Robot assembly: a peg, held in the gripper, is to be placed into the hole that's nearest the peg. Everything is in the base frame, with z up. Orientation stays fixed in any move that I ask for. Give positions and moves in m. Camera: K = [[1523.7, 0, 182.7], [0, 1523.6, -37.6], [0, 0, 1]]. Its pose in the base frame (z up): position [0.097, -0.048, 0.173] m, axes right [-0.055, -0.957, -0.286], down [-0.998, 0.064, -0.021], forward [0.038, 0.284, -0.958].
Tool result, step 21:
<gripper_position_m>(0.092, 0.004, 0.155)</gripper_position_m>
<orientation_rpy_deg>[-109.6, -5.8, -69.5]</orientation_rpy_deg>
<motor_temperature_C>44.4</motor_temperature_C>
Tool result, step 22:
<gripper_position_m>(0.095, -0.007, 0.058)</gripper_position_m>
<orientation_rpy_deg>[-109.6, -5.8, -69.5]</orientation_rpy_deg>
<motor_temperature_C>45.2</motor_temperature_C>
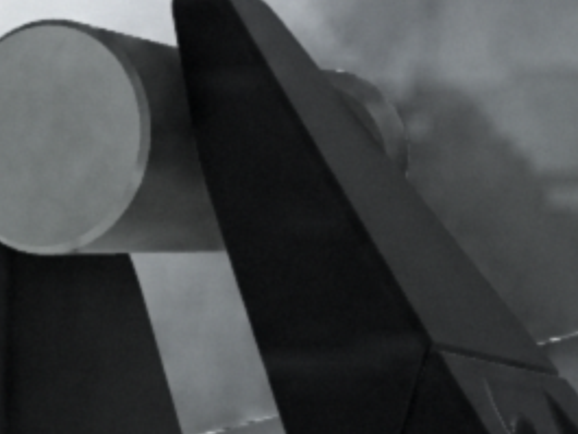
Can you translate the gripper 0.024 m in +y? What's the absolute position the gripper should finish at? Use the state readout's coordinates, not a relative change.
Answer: (0.095, 0.017, 0.058)

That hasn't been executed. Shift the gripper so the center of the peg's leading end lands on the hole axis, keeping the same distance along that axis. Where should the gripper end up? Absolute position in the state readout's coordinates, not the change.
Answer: (0.096, -0.007, 0.058)
